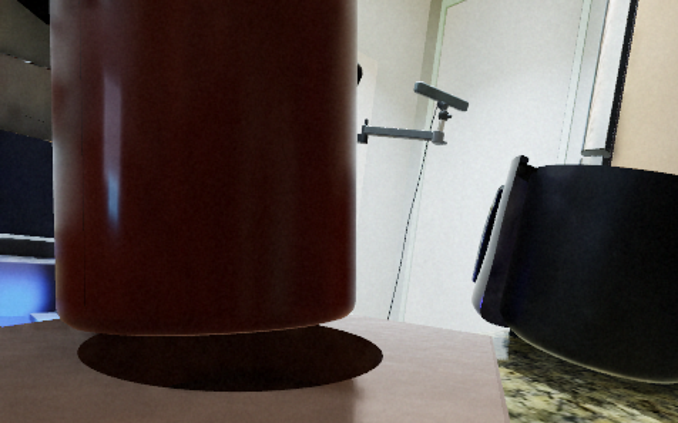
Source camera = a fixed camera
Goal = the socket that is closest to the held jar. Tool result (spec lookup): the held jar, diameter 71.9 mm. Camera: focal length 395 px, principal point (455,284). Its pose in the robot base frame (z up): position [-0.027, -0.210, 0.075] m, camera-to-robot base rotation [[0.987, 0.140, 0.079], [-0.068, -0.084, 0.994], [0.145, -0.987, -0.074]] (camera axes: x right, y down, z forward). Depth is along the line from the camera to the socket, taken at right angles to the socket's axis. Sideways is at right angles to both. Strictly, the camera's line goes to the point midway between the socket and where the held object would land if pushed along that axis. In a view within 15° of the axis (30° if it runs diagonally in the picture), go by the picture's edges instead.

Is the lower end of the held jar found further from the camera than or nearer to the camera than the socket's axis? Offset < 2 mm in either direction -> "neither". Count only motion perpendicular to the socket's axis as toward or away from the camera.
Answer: further
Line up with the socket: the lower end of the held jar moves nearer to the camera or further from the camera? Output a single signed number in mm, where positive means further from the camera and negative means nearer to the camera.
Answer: -5.2
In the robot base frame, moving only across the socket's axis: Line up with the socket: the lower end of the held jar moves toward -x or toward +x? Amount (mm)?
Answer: 8.4 mm +x
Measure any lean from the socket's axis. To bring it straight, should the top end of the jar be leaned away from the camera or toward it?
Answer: Lean it 6 degrees toward the camera.
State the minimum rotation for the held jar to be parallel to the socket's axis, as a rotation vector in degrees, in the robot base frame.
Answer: [3, 7, 0]
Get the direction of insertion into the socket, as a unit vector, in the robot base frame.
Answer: [0.00, 0.00, -1.00]
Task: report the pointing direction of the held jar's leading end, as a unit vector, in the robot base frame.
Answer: [0.13, -0.05, -0.99]
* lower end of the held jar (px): (230,318)
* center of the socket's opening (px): (254,344)
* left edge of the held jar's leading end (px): (75,324)
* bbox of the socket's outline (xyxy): [77, 317, 383, 391]
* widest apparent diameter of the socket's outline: 305 px
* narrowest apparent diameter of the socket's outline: 74 px
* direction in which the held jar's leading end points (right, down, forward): [-0.01, 1.00, 0.03]
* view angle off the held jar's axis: 84°
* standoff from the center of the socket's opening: 6.1 mm
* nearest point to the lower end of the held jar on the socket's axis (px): (256,323)
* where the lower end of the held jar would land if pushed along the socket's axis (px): (228,339)
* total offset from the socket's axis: 8.6 mm
